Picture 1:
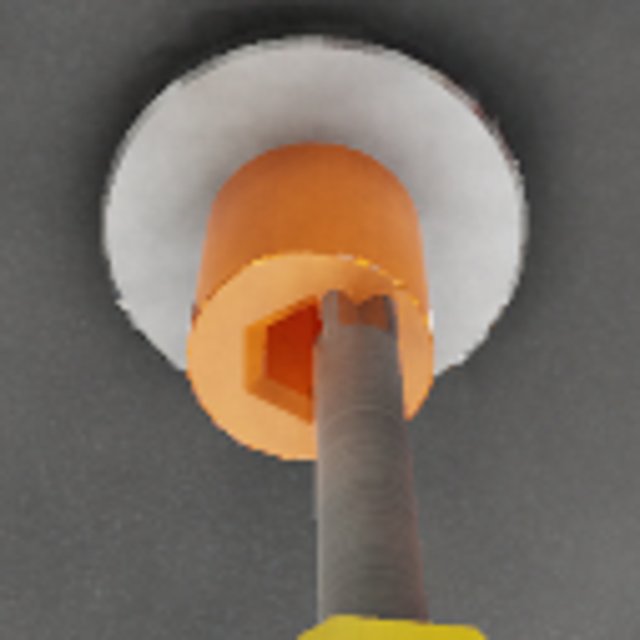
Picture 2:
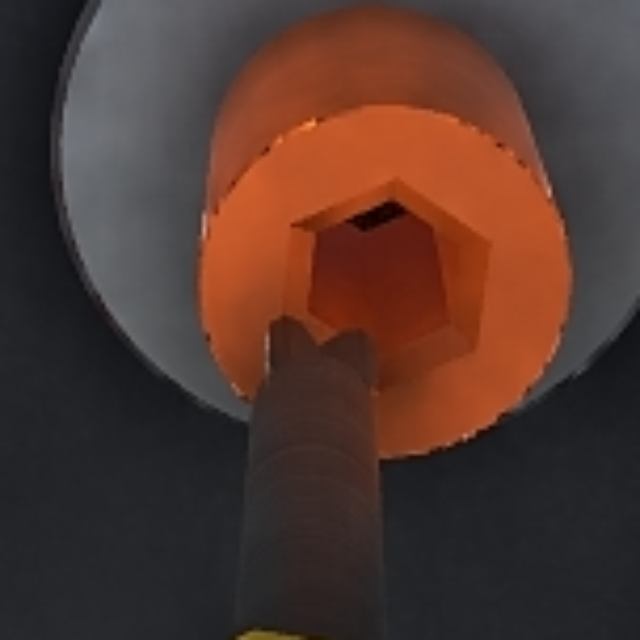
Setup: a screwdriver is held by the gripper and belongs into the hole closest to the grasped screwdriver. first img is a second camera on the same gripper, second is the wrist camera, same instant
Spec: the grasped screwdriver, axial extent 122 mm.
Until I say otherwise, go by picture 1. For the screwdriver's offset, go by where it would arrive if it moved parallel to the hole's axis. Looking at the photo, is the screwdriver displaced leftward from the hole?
No

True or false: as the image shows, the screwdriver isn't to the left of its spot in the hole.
True

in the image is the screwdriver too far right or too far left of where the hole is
too far right

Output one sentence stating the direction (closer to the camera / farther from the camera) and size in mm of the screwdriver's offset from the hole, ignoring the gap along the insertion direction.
The screwdriver is 6 mm closer to the camera.

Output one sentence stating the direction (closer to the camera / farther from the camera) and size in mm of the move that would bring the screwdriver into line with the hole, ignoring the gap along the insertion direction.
Move it 6 mm farther from the camera.

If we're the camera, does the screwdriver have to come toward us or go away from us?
away from us
